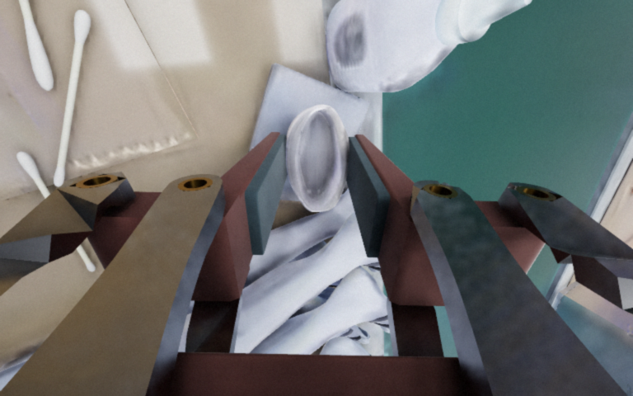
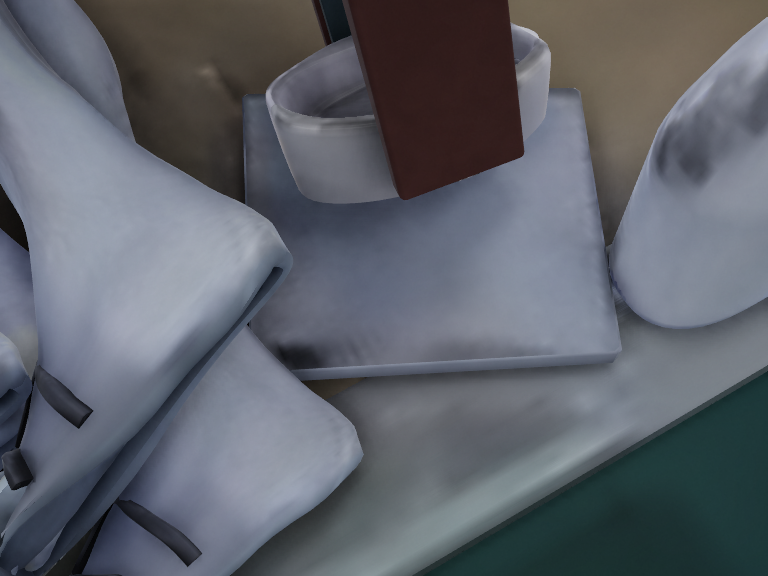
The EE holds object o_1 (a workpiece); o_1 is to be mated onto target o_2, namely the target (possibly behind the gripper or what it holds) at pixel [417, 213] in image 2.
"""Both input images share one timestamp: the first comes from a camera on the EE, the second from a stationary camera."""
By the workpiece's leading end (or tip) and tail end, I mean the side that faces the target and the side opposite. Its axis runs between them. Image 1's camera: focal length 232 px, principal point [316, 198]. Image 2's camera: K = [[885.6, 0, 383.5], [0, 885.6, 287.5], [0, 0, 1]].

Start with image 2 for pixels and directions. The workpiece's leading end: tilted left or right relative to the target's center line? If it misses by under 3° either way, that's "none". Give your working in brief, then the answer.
Leading end at [416, 134]
10 mm back along its center line: [410, 92]
If it were straight, that would be at [415, 100]
The difference has a component of 5.1 px left
At about 5.87 px/mm, that's 5.1 / 5.87 = 0.9 mm
Its tail end leans asin(0.9 / 10) = 5° that way, so its leading end points right
So: Right
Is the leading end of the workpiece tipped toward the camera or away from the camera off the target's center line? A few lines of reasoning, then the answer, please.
If it were straight, the workpiece would be seen about 35° from end-on
It's seen about 46° from end-on
Its tail end leans 46 - 35 = 11° away from the camera, so its leading end points toward the camera
So: Toward
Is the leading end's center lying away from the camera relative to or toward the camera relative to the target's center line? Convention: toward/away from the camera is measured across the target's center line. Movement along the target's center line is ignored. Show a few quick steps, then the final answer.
Image 2: leading end at [416, 134], target at [417, 213]
Image 1: leading end at [313, 154], target at [306, 147]
Let g be the gap along the axis, d the offset away from image 2's camera, and s the offset to the right in image 2
s ≈ 0.1 mm
In image 2 it looks 14.1 mm out along the axis: 0.5 g + 0.87 d = 14.1
In image 1 it looks 4.5 mm out along the axis: 0.4 g - 0.89 d - 0.22 s = 4.5
Solving: g = 20.8 mm, d = 4.3 mm
So: Away
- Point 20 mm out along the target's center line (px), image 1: [319, 156]
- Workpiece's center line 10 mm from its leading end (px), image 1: [316, 160]
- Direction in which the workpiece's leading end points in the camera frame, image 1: [-0.18, -0.43, 0.88]
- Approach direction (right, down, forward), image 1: [-0.37, -0.39, 0.84]
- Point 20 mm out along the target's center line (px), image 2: [416, 157]
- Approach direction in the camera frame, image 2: [0.04, 0.42, 0.90]
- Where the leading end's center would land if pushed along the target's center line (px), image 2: [417, 195]
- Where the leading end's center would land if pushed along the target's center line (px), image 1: [300, 145]
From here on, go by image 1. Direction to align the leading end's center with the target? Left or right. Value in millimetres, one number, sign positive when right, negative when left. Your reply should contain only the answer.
3.9
